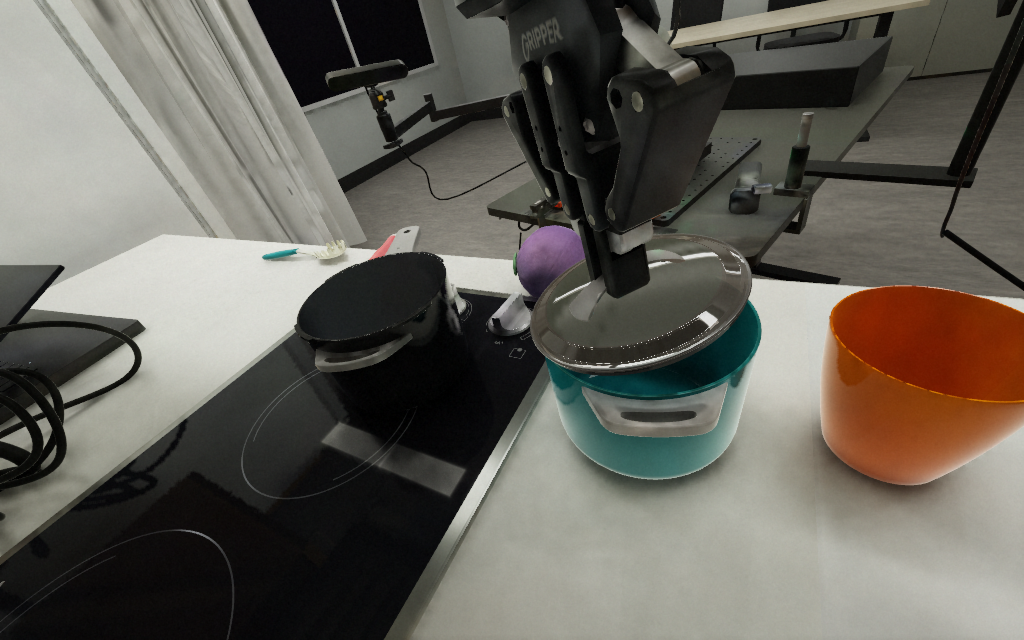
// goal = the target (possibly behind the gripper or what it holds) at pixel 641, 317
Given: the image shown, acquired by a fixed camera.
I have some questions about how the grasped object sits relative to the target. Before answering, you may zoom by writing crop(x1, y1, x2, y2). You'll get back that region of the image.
crop(450, 70, 900, 520)
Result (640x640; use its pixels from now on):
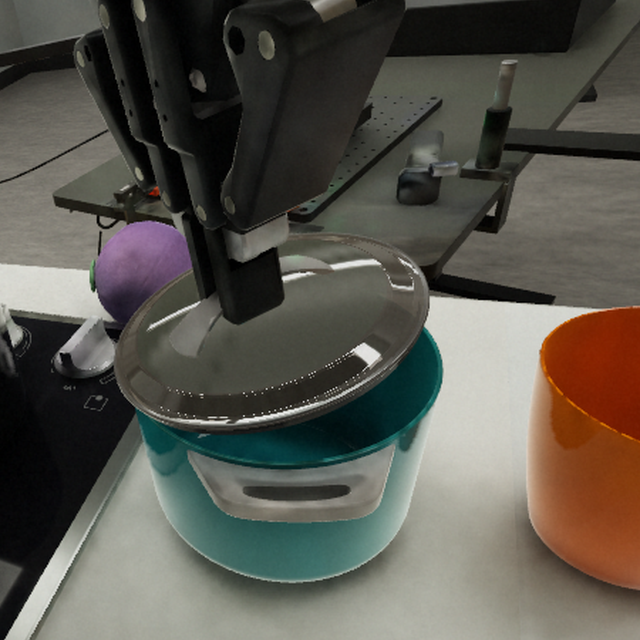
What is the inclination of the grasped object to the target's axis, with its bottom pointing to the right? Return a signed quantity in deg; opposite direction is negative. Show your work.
Bottom at (256, 325)
10 mm back along its center line: (249, 304)
If it were straight, that would be at (256, 303)
The difference has a component of 6.4 px to the left
At about 2.85 px/mm, that's 6.4 / 2.85 = 2.2 mm
Its back end leans asin(2.2 / 10) = 13° that way, so its bottom points to the right
=> +13
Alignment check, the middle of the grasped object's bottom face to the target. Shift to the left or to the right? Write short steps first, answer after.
Bottom at (256, 325), target at (273, 352)
Gap along the axis ≈ 12.5 mm
Pushed straight on, it lands at (257, 352)
Its miss has a component of 15.2 px to the left
Scale that way ≈ 2.71 px/mm
Offset = 15.2 / 2.71 = 5.6 mm
=> right
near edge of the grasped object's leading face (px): (257, 432)
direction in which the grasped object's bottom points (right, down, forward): [0.41, 0.75, 0.52]
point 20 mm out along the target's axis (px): (272, 309)
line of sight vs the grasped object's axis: 55°
